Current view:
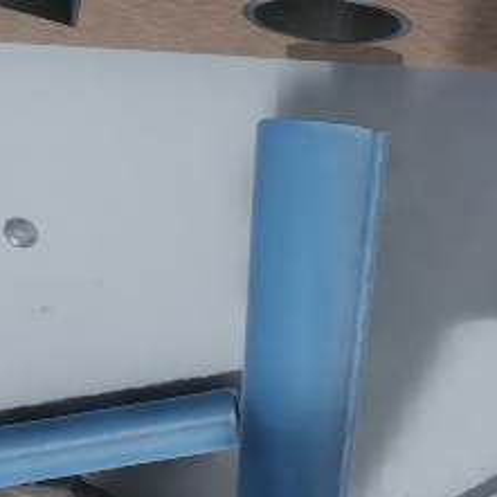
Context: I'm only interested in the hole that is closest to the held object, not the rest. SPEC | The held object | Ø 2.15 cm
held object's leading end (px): (323, 128)
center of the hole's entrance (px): (327, 21)
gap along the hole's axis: 14.4 mm
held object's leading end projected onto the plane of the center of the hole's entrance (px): (330, 27)
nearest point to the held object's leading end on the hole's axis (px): (320, 125)
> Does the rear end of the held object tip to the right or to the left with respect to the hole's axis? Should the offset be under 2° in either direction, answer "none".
none
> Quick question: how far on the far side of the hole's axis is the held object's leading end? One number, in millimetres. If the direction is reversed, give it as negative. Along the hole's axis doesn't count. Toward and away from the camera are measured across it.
3.1
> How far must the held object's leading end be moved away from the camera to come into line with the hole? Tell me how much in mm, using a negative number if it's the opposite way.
-3.1
